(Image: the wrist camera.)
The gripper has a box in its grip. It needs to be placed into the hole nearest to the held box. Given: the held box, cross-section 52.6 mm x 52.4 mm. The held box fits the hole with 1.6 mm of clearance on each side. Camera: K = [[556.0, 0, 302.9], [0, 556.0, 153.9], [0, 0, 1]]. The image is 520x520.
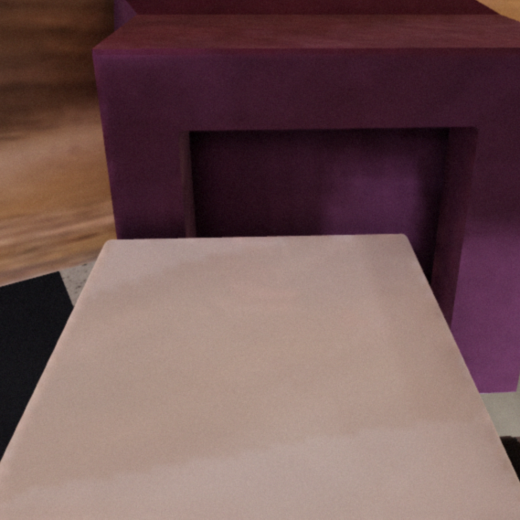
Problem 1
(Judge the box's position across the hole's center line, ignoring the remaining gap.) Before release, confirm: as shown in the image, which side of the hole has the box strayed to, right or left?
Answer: Left
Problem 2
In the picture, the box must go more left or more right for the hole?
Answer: More right
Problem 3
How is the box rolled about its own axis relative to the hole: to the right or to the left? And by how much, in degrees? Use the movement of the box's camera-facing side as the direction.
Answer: 0°
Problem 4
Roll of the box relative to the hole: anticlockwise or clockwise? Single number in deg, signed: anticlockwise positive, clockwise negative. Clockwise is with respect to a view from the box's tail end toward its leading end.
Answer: 0
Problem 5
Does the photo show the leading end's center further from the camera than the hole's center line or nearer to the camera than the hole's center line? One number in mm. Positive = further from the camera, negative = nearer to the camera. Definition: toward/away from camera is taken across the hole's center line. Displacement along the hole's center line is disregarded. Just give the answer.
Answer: +12.6
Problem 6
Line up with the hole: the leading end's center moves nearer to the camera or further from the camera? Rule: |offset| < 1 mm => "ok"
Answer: nearer
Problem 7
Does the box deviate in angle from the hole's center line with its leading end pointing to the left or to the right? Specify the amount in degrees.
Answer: 0°
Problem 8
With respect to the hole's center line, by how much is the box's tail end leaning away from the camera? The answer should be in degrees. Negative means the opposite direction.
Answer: 0
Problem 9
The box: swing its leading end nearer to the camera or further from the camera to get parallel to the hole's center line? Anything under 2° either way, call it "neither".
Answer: neither
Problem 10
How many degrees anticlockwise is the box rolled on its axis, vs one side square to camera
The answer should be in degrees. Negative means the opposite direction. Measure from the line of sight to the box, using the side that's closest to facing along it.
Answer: +1
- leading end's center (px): (260, 352)
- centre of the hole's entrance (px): (327, 258)
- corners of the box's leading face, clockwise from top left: (105, 237), (406, 231), (384, 443), (135, 455)
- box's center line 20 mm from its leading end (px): (260, 442)
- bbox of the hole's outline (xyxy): [177, 126, 479, 372]
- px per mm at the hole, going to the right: 4.9
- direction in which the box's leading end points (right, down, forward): [-0.07, -0.39, 0.92]
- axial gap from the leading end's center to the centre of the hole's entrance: 10.4 mm
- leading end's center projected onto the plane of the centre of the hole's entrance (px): (260, 316)
